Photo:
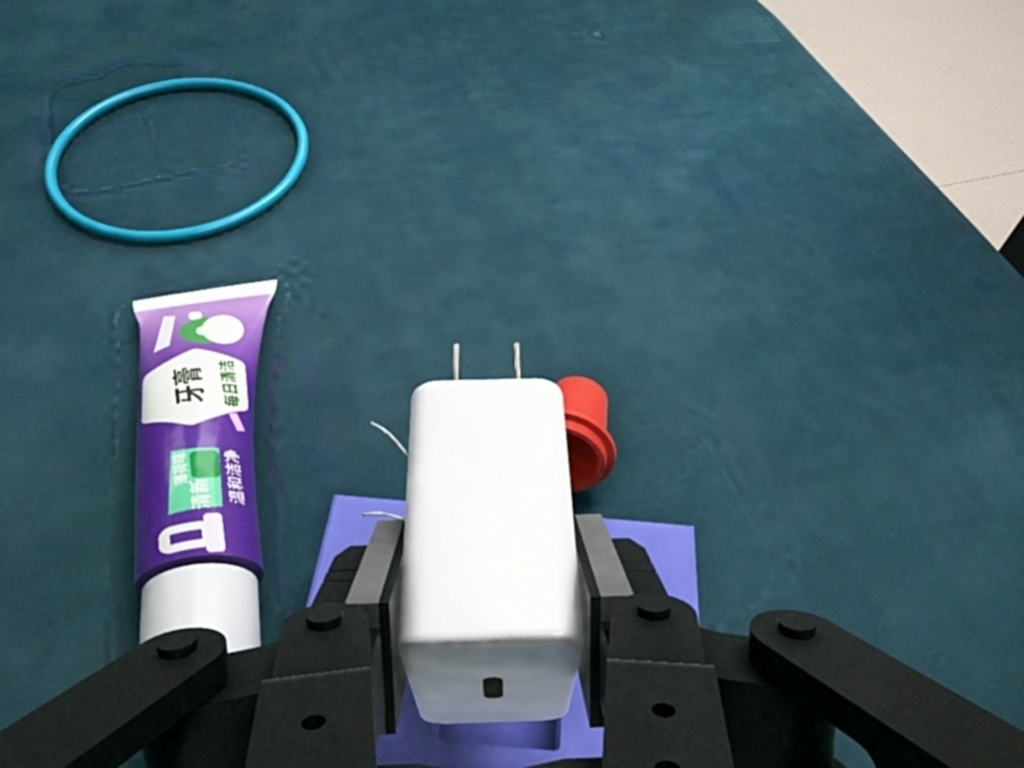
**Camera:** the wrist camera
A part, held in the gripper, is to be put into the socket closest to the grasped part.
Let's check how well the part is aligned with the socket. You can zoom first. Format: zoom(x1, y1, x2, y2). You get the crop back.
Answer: zoom(300, 288, 780, 768)
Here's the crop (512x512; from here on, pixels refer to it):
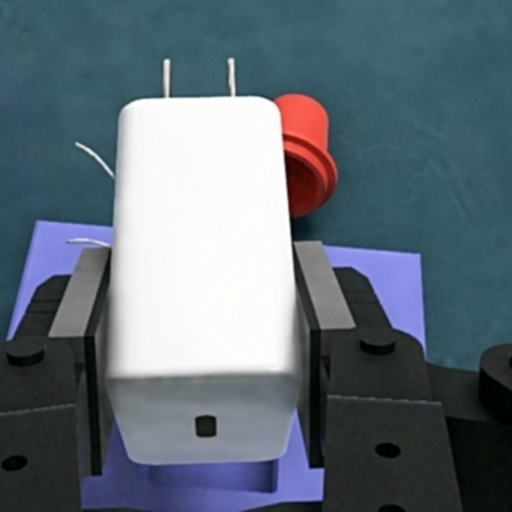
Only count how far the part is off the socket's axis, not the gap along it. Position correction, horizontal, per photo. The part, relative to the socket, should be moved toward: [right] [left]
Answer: Right
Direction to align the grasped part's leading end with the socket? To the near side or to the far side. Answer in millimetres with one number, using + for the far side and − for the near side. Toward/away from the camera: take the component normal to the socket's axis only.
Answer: +4.2
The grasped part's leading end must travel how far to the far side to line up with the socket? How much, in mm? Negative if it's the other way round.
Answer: +4.2
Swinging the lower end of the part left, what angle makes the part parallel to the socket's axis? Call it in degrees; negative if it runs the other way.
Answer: +1
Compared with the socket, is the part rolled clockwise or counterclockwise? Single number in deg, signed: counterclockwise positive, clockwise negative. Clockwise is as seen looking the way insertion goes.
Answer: +7
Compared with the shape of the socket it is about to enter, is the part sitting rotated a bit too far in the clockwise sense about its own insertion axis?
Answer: No
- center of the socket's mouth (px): (218, 372)
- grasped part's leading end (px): (205, 336)
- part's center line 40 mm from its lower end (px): (202, 247)
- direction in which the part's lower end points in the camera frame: [-0.01, 0.60, 0.80]
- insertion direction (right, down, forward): [-0.02, 0.60, 0.80]
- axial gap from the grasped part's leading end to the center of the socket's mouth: 34.6 mm
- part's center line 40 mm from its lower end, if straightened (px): (205, 248)
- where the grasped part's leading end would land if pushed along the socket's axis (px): (205, 389)
